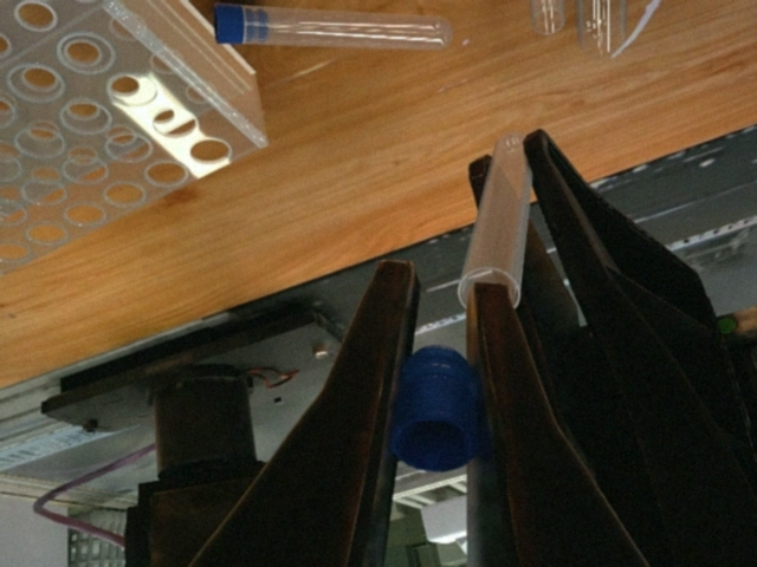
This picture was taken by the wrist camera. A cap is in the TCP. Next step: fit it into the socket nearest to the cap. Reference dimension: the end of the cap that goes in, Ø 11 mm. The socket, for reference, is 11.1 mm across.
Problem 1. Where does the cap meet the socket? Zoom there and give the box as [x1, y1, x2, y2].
[320, 190, 640, 510]
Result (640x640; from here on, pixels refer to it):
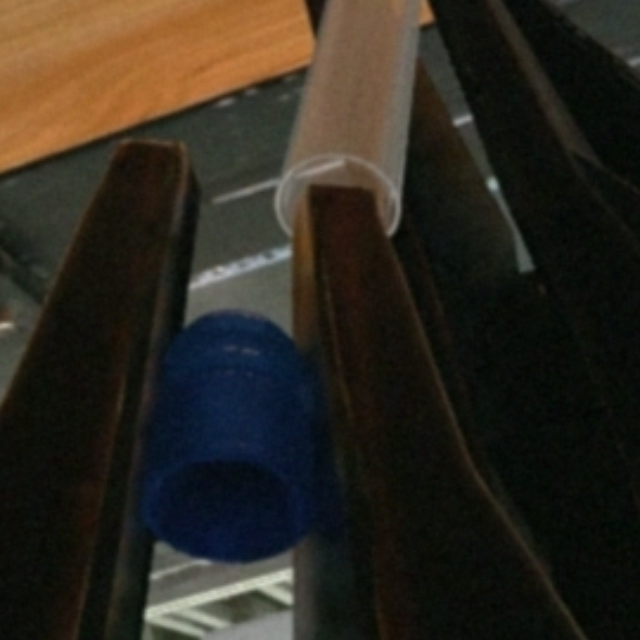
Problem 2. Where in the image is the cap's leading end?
(234, 349)
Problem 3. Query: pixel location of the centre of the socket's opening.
(336, 207)
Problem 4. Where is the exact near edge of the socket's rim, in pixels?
(347, 159)
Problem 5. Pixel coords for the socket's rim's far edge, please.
(325, 252)
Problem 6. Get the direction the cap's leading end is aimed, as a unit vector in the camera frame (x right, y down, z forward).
[0.10, -0.62, 0.78]
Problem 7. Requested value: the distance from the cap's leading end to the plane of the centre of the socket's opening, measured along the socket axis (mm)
26 mm
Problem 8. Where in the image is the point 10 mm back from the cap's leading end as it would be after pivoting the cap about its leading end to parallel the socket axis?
(213, 431)
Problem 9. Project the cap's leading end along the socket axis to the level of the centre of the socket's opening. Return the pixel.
(277, 182)
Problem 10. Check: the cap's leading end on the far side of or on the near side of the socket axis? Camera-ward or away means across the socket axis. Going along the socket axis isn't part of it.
Near side
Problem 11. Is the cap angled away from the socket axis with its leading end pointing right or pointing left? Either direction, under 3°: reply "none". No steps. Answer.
Left
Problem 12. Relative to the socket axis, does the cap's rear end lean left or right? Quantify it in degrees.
Right, 7.9°
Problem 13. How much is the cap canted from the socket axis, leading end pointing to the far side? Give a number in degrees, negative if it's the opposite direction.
-4.1
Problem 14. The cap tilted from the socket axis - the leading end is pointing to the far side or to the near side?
Near side
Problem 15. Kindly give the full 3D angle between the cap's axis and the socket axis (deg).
8.9°
